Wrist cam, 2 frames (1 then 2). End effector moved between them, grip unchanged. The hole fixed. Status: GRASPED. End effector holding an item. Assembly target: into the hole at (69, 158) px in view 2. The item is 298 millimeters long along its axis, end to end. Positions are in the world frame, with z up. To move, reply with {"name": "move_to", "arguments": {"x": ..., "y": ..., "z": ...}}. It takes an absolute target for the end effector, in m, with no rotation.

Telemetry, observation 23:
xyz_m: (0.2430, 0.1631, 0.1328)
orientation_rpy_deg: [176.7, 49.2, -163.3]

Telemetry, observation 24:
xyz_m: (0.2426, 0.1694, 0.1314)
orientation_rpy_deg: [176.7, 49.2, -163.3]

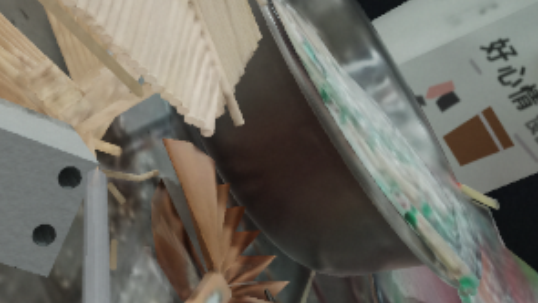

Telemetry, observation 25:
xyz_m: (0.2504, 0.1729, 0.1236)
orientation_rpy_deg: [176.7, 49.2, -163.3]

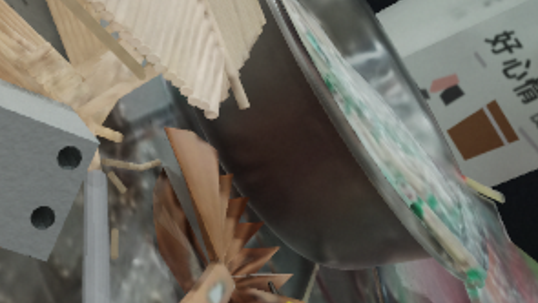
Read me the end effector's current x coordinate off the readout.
0.2504
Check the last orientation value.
[176.7, 49.2, -163.3]
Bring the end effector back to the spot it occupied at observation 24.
{"name": "move_to", "arguments": {"x": 0.2426, "y": 0.1694, "z": 0.1314}}
